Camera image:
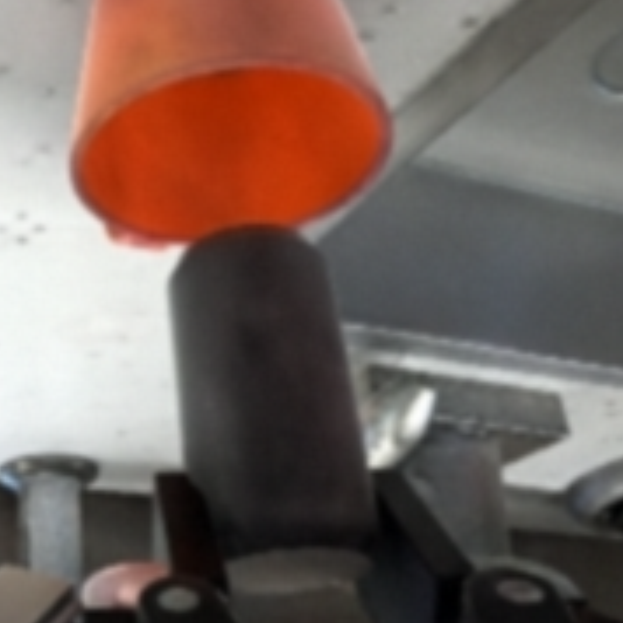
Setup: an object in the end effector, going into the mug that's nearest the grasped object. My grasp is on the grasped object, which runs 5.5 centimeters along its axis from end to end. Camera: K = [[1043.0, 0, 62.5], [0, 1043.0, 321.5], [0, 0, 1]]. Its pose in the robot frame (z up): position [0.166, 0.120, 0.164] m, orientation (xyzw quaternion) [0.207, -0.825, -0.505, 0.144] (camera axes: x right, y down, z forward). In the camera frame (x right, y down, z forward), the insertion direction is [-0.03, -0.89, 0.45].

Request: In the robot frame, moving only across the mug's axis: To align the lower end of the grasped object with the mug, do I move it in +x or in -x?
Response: +x
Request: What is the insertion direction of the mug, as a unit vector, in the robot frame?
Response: [0.00, 0.00, -1.00]
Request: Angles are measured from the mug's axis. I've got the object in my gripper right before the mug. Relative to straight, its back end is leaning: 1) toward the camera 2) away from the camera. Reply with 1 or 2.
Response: 1
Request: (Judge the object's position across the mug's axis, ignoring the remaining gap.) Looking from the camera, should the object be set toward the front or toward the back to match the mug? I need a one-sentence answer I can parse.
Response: It should be set toward the front.
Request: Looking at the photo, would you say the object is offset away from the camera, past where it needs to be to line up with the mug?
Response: Yes
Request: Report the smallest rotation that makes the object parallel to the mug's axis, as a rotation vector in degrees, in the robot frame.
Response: [-3, -1, 0]
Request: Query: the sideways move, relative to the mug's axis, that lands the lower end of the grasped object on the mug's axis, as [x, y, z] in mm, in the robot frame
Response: [2.7, -2.1, 0.0]
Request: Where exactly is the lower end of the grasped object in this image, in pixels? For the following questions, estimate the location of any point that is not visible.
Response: (244, 262)
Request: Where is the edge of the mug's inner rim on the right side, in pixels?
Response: (381, 144)
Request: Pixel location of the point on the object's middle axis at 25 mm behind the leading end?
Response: (263, 392)
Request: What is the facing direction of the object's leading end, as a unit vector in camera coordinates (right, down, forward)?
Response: [-0.03, -0.87, 0.50]
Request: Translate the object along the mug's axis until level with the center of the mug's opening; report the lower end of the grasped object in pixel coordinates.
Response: (234, 176)
